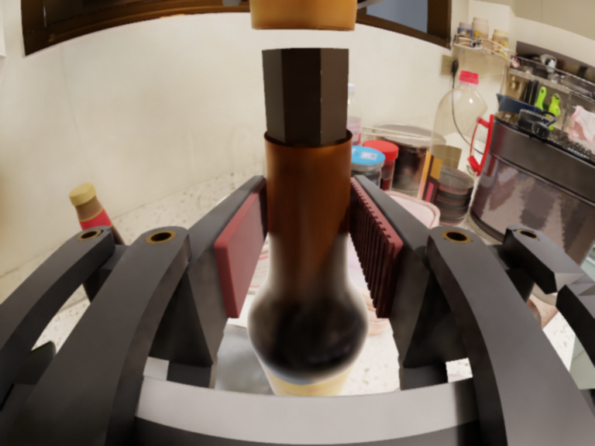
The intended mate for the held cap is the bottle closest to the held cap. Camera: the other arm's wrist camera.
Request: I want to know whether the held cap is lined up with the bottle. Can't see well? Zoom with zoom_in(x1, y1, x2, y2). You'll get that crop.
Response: zoom_in(240, 0, 390, 150)
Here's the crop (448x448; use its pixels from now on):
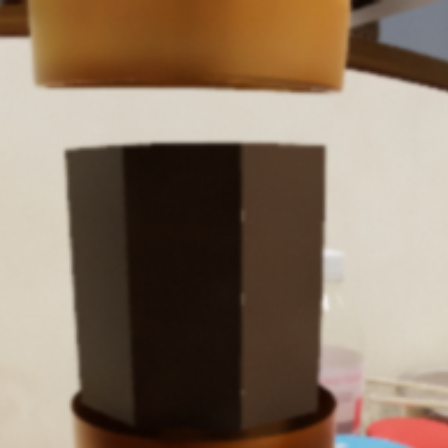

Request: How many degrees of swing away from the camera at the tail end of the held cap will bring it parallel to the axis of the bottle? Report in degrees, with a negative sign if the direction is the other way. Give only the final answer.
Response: 4

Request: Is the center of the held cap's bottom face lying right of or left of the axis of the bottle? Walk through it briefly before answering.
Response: Leading end at (188, 85), bottle at (199, 143)
Gap along the axis ≈ 6.9 mm
Pushed straight on, it lands at (189, 143)
Its miss has a component of 9.7 px left
Scale that way ≈ 9.34 px/mm
Offset = 9.7 / 9.34 = 1.0 mm
Final answer: left

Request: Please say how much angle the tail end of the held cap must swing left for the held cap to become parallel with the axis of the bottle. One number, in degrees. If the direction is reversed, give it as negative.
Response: 2
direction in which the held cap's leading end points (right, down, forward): [-0.01, 0.77, 0.64]
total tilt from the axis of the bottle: 4°
